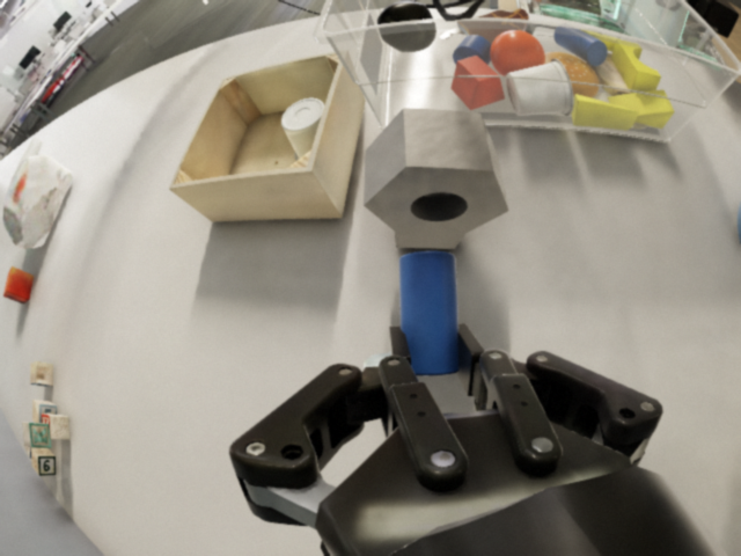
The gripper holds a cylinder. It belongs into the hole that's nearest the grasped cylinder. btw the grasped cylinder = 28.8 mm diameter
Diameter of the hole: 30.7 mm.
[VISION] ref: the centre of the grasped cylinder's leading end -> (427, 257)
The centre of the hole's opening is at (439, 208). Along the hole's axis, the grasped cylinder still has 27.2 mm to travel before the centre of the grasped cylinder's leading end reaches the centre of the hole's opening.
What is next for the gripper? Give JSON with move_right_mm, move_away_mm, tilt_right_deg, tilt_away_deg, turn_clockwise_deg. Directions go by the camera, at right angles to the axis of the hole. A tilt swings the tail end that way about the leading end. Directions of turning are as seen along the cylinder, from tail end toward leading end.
{"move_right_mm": 7.8, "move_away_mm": -1.6, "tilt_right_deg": 0, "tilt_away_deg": -9, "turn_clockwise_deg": 0}
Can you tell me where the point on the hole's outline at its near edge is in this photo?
(438, 192)
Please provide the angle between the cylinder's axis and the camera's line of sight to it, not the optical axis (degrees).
77°
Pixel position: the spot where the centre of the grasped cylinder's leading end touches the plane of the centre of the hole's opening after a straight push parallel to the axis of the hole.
(424, 210)
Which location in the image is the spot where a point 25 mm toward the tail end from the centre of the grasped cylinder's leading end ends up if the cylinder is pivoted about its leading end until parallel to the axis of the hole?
(428, 305)
